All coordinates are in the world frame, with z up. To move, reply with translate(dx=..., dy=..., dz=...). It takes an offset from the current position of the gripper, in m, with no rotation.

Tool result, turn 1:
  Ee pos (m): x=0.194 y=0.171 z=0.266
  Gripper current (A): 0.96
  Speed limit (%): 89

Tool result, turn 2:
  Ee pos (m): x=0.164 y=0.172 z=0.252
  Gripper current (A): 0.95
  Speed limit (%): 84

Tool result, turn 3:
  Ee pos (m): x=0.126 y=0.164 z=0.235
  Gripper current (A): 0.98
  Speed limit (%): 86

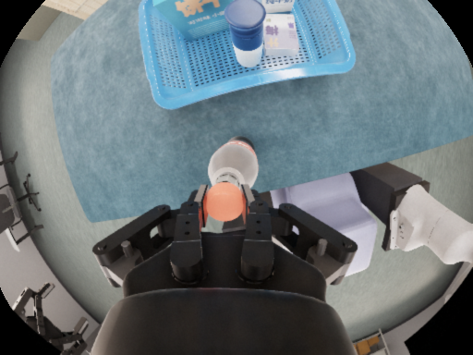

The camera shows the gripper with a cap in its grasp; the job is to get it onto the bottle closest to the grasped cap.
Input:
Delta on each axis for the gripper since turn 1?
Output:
x=-0.068 y=-0.007 z=-0.031
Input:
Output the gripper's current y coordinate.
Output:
0.164 m
